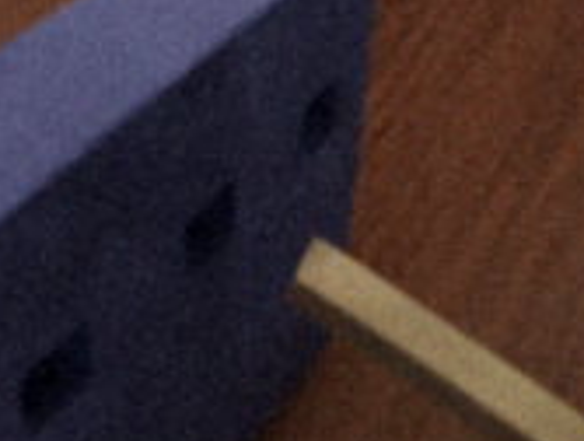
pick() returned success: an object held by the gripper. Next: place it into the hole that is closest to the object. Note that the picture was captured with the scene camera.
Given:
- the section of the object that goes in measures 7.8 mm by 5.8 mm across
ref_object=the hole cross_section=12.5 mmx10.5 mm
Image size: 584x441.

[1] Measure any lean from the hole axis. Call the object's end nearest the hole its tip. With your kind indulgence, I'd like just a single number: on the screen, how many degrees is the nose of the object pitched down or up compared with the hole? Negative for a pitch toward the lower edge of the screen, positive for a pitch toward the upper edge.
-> +10°

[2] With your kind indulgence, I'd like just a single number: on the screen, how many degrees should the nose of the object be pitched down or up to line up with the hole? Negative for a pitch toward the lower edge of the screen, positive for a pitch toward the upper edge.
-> -10°

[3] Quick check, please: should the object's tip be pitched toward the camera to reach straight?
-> No
